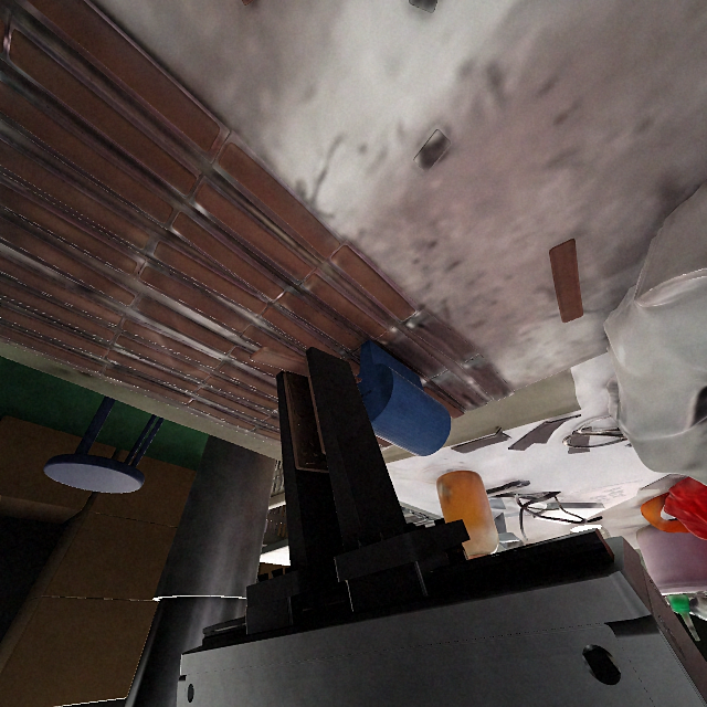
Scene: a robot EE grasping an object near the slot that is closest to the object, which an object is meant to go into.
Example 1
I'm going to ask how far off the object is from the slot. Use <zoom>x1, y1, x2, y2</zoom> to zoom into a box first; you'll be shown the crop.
<zoom>270, 300, 430, 460</zoom>
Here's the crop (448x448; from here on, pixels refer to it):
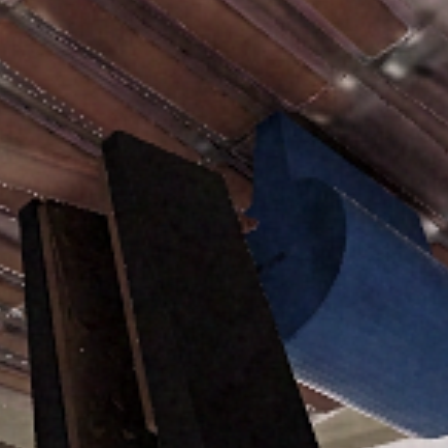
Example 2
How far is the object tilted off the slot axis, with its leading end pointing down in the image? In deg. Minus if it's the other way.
-9
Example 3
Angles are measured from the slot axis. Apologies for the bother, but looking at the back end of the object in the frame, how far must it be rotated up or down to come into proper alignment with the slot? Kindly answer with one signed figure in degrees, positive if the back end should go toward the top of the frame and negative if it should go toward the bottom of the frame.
+9°
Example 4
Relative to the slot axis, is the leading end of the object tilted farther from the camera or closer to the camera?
farther
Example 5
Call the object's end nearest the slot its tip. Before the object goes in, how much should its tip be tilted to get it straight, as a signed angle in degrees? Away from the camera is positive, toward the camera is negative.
-15°
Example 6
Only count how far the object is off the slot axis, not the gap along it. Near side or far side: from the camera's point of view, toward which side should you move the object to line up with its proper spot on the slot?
Far side
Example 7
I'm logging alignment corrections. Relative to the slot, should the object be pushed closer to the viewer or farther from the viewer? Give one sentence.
It should be pushed farther from the viewer.
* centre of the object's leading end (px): (238, 234)
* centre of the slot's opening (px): (274, 260)
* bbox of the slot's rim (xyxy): [252, 243, 296, 275]
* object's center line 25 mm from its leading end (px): (152, 207)
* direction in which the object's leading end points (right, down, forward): [0.63, 0.27, 0.73]
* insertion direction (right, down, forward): [0.71, 0.48, 0.52]
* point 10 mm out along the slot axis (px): (242, 241)
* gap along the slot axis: 18.8 mm
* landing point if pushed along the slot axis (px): (300, 272)
